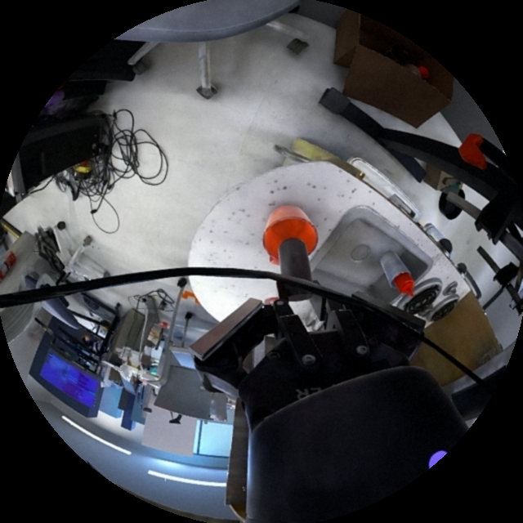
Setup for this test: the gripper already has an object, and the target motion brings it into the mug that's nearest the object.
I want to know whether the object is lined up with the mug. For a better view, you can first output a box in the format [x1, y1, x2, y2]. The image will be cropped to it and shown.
[240, 210, 370, 340]
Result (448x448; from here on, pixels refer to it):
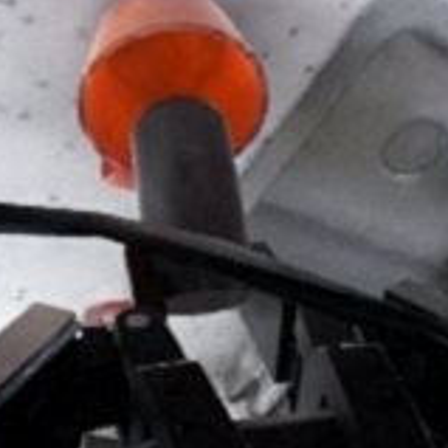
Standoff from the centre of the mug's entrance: 4.6 mm
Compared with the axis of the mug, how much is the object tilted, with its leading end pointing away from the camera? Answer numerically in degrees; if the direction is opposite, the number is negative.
-21
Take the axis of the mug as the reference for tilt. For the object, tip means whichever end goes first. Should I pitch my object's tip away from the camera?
Yes.
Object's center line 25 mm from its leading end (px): (189, 197)
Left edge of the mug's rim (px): (85, 121)
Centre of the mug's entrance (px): (174, 108)
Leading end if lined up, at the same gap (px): (175, 118)
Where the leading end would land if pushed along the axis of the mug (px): (176, 109)
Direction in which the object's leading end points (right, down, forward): [-0.05, -0.89, 0.46]
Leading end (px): (177, 118)
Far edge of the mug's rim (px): (183, 174)
